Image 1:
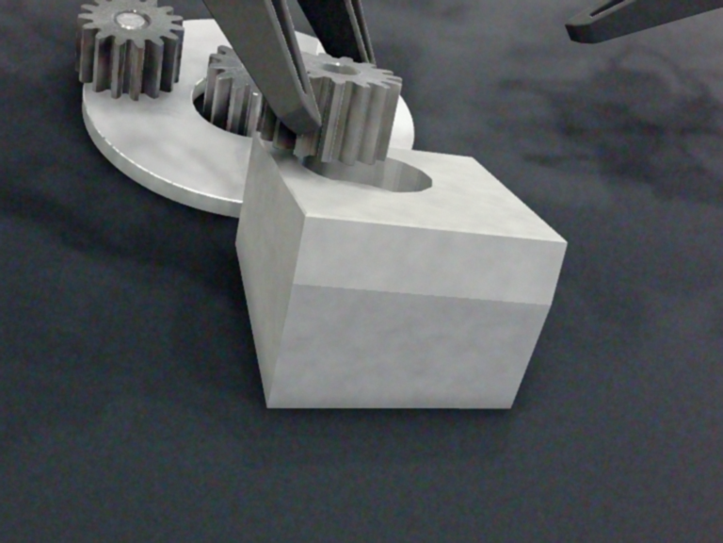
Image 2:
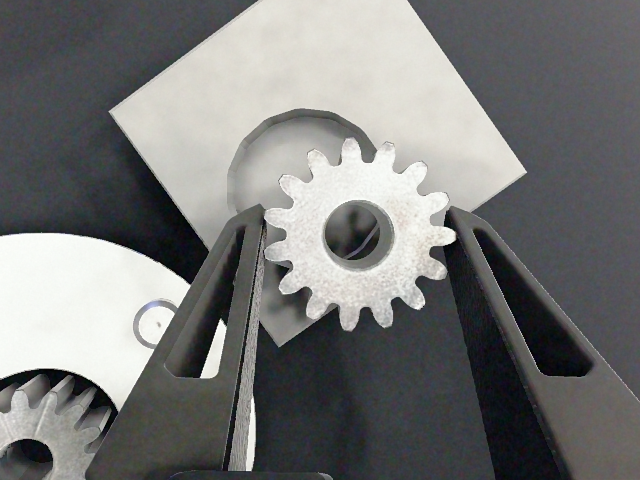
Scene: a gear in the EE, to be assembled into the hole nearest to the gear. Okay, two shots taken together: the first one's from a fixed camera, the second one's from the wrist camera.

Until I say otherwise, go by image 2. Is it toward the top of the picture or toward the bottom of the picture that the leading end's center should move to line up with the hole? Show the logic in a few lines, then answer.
Leading end at (352, 232), hole at (306, 190)
Gap along the axis ≈ 7.6 mm
Pushed straight in, it lands at (350, 231)
Its miss has a component of 41.7 px toward the bottom of the picture
Scale that way ≈ 3.55 px/mm
Offset = 41.7 / 3.55 = 11.7 mm
So: Up
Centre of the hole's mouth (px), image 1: (365, 169)
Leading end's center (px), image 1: (322, 144)
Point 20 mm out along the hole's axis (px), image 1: (377, 110)
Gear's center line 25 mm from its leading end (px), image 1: (337, 68)
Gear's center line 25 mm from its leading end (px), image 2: (358, 235)
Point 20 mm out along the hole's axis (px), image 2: (303, 185)
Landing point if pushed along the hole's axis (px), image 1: (318, 166)
